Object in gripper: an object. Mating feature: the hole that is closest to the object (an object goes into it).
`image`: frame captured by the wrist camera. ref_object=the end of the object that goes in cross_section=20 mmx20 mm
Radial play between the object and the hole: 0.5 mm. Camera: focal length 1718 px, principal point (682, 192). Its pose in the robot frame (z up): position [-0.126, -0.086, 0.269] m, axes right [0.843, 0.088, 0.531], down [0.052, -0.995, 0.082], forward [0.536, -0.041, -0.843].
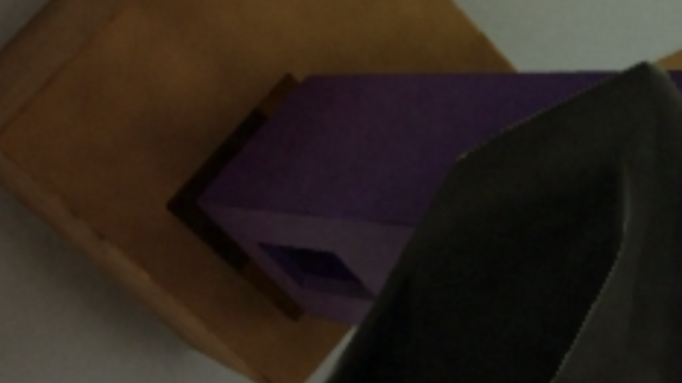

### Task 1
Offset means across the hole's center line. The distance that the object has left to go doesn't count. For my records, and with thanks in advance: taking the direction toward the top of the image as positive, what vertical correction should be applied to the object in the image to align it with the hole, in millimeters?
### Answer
-0.6 mm

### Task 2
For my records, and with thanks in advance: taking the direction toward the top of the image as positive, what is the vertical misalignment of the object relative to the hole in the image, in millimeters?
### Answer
+0.6 mm

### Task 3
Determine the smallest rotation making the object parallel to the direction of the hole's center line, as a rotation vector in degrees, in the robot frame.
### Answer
[3, -9, 0]

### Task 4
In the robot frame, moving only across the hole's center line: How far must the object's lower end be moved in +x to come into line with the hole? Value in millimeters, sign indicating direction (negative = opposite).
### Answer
-0.3

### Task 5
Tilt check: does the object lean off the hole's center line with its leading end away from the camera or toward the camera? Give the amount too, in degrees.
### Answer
toward, 8°

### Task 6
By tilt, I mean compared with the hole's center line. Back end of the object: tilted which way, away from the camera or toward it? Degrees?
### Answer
Away from the camera, 8°

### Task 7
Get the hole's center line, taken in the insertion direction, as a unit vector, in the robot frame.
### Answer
[0.00, 0.00, -1.00]

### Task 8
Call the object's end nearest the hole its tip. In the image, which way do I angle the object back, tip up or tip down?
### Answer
Tip up

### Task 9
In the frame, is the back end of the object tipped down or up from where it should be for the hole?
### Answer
up

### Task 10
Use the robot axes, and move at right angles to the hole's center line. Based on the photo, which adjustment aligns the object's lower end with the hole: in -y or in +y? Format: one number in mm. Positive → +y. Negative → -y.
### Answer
-0.6

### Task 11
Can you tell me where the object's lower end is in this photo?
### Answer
(301, 195)

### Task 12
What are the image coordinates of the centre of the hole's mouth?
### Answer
(291, 198)

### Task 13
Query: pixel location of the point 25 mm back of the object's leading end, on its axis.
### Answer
(419, 206)

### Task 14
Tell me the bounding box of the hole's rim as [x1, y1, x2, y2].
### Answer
[163, 71, 410, 324]

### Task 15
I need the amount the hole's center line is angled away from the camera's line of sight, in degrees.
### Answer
20°

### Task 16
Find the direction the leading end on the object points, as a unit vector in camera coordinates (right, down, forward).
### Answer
[-0.66, -0.04, 0.75]

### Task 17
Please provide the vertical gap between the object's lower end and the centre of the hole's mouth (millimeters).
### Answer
2.3 mm

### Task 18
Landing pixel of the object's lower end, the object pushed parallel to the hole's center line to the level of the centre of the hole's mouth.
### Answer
(295, 194)

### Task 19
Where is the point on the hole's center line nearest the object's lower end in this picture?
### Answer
(298, 200)
